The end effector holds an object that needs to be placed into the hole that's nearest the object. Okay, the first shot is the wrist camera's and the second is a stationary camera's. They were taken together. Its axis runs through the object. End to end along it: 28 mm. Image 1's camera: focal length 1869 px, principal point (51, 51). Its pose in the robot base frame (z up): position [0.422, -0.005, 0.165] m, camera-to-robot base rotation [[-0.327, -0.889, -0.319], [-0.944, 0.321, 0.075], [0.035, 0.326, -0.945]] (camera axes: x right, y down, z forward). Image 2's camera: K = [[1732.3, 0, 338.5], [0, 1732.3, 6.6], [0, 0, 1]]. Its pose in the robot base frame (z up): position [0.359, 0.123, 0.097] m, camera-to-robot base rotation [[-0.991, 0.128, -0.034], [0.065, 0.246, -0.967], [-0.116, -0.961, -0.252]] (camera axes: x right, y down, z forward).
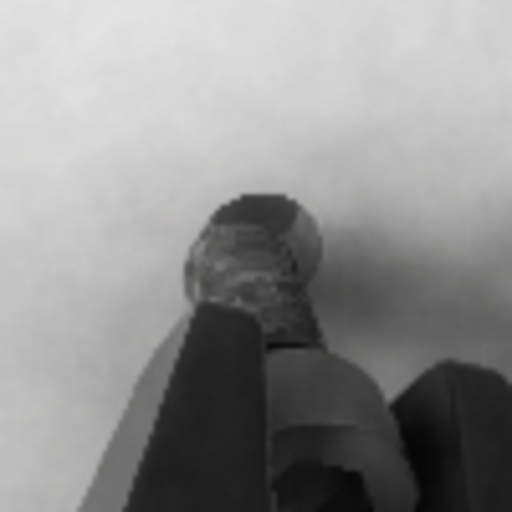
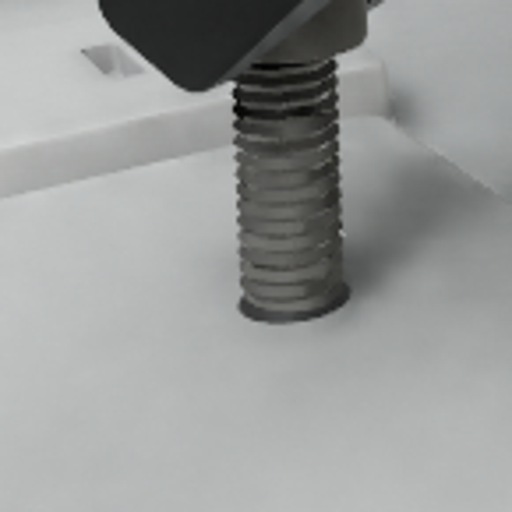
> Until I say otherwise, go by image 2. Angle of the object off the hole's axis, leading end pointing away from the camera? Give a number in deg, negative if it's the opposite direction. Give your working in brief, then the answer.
Leading end at (291, 290)
20 mm back along its center line: (283, 43)
If it were straight, that would be at (259, 46)
The difference has a component of 0.1 px away from the camera
At about 3.56 px/mm, that's 0.1 / 3.56 = 0.0 mm
Its back end leans asin(0.0 / 20) = 0° that way
Answer: 0
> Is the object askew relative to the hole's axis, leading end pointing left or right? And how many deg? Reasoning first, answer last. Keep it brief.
Leading end at (291, 290)
20 mm back along its center line: (283, 43)
If it were straight, that would be at (259, 46)
The difference has a component of 24.0 px right
At about 13.27 px/mm, that's 24.0 / 13.27 = 1.8 mm
Its back end leans asin(1.8 / 20) = 5° that way, so its leading end points left
Answer: left, 5 deg
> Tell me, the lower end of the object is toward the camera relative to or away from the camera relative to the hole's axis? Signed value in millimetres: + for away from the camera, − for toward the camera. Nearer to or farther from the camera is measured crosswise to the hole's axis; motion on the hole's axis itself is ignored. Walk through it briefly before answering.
Image 2: leading end at (291, 290), hole at (294, 297)
Image 1: leading end at (237, 267), hole at (260, 250)
Let g be the gap along the axis, d the offset away from image 2's camera, and s the offset to the right in image 2
s ≈ -0.1 mm
In image 2 it looks 0.6 mm out along the axis: 0.91 g + 0.4 d = 0.6
In image 1 it looks -2.0 mm across the axis (right is positive): 1.0 d + 0.02 s = -2.0
Solving: g = 1.5 mm, d = -2.0 mm
Answer: -2.0
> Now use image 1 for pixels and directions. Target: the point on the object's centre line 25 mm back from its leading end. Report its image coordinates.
(302, 478)
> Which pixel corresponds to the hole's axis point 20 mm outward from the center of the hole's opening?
(305, 386)
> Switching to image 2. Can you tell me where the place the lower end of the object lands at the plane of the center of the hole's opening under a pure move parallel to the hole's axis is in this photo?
(294, 307)
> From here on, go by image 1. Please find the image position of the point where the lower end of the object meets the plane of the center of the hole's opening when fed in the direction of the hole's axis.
(234, 258)
